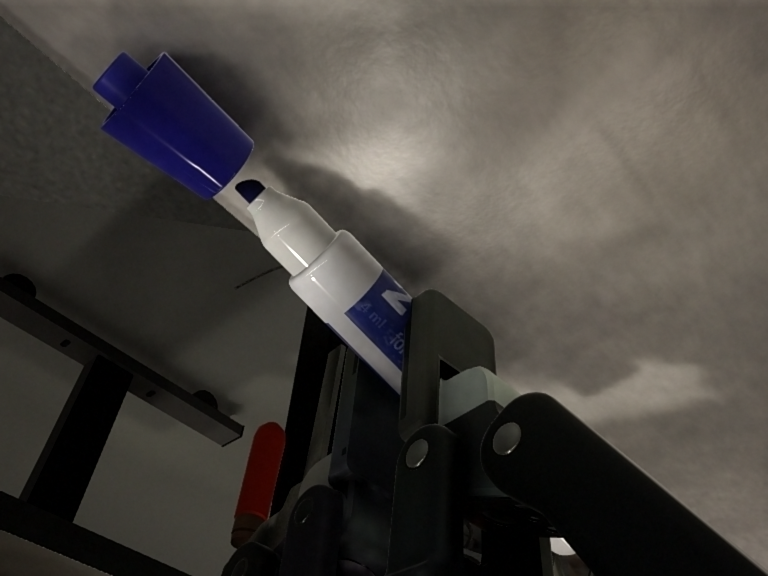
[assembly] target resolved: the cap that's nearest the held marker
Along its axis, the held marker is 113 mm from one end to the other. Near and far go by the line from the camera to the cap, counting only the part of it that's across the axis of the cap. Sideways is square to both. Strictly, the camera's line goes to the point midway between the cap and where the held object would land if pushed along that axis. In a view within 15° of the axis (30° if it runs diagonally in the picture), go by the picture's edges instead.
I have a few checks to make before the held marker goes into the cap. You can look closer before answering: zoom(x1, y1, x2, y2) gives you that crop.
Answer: zoom(180, 110, 380, 310)
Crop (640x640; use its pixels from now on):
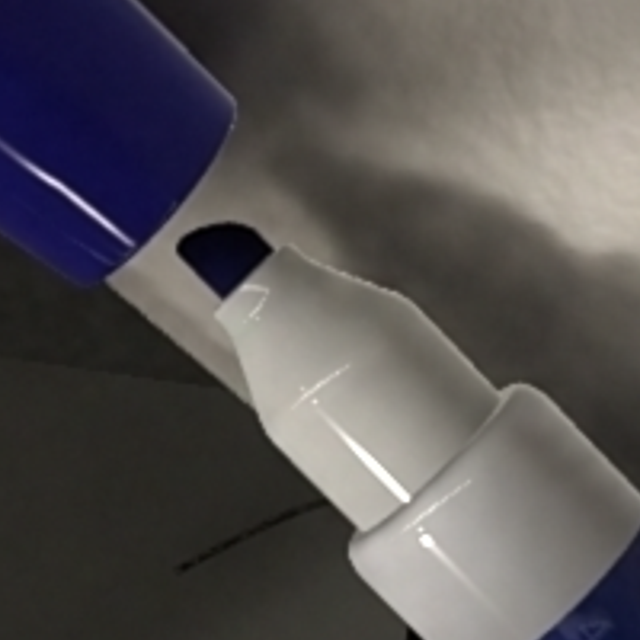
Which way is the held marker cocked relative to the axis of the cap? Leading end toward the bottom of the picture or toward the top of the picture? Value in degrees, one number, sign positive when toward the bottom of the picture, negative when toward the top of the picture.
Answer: -6
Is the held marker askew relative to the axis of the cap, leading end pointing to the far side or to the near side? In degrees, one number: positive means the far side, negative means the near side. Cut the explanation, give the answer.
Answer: 17
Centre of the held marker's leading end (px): (188, 230)
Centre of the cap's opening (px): (156, 192)
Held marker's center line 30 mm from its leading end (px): (510, 560)
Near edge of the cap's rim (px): (175, 207)
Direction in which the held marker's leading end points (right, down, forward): [-0.68, -0.71, -0.21]
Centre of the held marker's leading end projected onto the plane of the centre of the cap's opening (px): (150, 198)
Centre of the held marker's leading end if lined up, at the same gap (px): (195, 224)
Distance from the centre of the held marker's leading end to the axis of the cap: 0.6 mm
